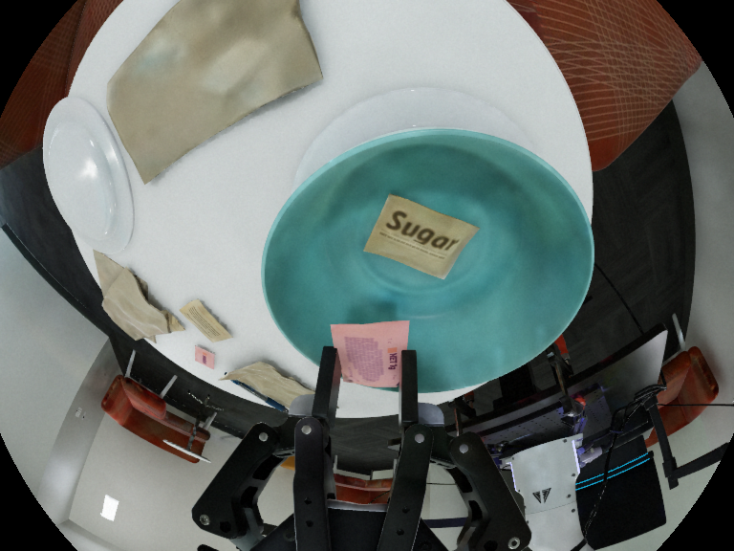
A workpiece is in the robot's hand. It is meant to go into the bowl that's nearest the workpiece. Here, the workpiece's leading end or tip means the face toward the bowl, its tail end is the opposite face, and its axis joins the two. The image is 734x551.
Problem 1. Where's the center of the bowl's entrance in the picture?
(435, 317)
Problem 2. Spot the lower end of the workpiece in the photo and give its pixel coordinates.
(375, 353)
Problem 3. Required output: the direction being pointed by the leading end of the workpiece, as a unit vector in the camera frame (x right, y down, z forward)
[0.07, -0.66, 0.75]
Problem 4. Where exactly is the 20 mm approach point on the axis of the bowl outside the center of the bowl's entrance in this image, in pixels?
(439, 351)
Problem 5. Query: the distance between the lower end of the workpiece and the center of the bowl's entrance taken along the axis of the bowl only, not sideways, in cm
0.99
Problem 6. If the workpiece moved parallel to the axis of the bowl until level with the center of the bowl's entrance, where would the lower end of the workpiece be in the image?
(376, 338)
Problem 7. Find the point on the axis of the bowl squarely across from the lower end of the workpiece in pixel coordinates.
(437, 333)
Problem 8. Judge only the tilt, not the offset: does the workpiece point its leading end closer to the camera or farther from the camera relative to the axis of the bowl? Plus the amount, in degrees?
0.6 degrees closer
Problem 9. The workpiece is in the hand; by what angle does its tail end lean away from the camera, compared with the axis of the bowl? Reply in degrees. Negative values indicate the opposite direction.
+0.6
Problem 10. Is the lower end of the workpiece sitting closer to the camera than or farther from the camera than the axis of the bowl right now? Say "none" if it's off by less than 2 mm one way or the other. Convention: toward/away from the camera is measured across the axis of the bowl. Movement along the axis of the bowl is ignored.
Farther
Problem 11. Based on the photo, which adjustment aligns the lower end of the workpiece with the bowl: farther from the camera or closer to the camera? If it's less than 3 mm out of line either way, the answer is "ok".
Closer
